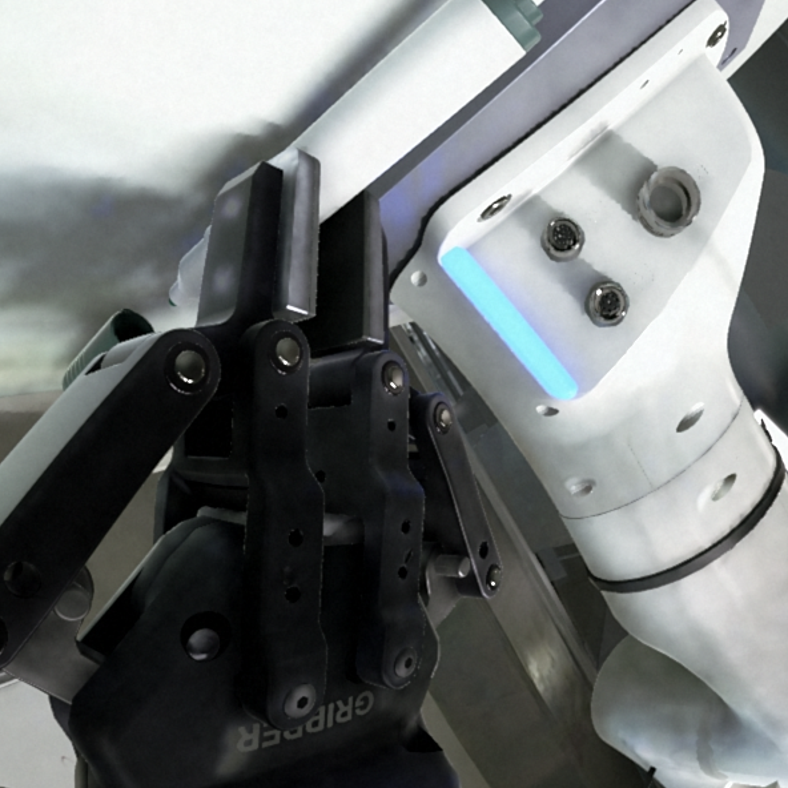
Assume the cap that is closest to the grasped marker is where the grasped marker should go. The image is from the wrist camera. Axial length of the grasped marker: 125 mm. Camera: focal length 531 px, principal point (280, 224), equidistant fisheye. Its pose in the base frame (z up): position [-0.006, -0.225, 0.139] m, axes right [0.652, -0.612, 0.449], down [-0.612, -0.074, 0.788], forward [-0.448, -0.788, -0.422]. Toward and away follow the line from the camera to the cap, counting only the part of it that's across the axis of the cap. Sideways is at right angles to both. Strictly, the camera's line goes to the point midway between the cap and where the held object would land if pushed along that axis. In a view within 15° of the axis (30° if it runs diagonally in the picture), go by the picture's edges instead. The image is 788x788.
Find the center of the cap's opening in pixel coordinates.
(135, 332)

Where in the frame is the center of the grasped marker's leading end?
(171, 303)

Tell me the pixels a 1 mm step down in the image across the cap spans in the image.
3.1

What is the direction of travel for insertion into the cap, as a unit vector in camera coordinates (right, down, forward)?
[-0.65, 0.62, 0.45]

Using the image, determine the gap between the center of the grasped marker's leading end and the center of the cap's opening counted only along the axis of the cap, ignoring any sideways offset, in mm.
18 mm

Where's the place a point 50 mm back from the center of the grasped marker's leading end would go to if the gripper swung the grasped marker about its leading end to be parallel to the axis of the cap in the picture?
(279, 196)

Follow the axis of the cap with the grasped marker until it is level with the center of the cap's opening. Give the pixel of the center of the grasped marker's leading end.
(142, 332)

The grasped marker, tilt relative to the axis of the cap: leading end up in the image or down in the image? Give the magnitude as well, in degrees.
up, 2 degrees

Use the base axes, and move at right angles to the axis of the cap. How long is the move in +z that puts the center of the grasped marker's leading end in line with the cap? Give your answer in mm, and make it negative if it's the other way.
0

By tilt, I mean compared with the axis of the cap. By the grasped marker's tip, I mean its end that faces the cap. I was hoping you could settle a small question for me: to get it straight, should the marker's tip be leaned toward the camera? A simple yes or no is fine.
Yes

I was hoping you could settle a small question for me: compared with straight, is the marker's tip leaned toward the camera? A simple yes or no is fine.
No

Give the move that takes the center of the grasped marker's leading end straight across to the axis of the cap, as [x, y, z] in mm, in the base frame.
[0.0, 3.0, -0.2]

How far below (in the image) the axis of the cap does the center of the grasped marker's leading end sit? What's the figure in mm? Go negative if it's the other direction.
2

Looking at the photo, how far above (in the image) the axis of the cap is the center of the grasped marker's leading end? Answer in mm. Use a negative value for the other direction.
-2

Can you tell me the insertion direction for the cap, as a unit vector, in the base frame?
[-1.00, 0.00, 0.01]

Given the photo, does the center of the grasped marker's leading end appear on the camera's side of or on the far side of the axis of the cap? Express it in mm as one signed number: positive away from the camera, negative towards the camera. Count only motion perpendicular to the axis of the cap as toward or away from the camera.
2

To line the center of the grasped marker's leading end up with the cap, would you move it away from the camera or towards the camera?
towards
